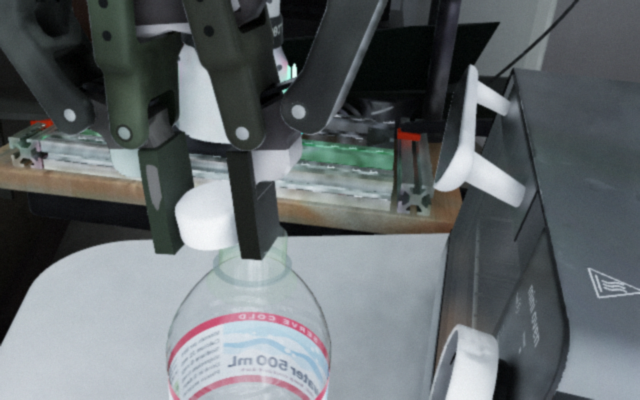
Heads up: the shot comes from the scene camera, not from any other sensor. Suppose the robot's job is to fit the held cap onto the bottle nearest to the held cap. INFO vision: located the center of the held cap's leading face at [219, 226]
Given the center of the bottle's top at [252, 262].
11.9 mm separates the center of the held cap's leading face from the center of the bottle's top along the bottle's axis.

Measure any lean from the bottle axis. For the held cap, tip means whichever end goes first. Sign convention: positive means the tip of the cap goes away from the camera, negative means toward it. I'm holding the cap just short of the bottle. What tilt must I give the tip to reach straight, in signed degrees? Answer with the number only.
-6

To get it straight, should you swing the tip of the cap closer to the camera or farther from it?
closer

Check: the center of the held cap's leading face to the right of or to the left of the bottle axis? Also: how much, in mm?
left, 11.8 mm

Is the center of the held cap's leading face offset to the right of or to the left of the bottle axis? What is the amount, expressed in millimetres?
left, 11.8 mm

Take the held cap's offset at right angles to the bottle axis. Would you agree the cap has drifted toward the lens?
No

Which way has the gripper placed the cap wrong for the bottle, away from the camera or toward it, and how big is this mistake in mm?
Away from the camera, 4.7 mm.

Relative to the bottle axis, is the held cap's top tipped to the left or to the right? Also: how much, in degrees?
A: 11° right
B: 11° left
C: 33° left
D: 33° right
B

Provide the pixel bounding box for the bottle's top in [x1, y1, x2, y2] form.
[212, 242, 291, 284]

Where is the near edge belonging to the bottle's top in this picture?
[253, 284]

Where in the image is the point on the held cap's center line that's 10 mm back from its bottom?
[213, 202]

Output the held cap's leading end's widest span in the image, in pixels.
79 px

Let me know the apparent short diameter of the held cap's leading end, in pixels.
42 px

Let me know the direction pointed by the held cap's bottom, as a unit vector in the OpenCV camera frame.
[0.10, 0.84, 0.53]

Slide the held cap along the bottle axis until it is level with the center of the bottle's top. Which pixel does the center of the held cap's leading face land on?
[219, 255]

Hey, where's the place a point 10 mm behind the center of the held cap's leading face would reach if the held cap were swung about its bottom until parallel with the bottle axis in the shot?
[219, 200]

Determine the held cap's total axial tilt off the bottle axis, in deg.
12°
